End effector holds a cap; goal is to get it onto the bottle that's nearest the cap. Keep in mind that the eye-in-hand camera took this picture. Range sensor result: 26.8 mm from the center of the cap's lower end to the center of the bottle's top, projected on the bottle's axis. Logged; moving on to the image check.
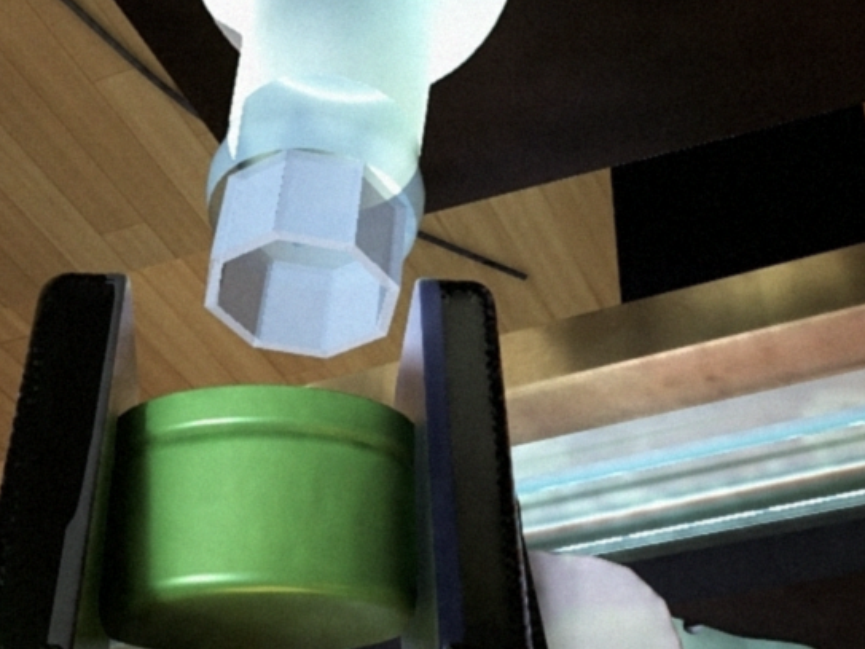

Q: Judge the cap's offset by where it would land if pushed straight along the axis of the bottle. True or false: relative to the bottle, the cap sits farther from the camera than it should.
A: False
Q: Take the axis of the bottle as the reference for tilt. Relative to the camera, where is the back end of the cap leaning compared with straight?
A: Away from the camera
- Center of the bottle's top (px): (301, 297)
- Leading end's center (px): (266, 441)
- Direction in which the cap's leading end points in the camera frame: [-0.04, -0.86, 0.50]
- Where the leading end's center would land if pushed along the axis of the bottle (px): (301, 220)
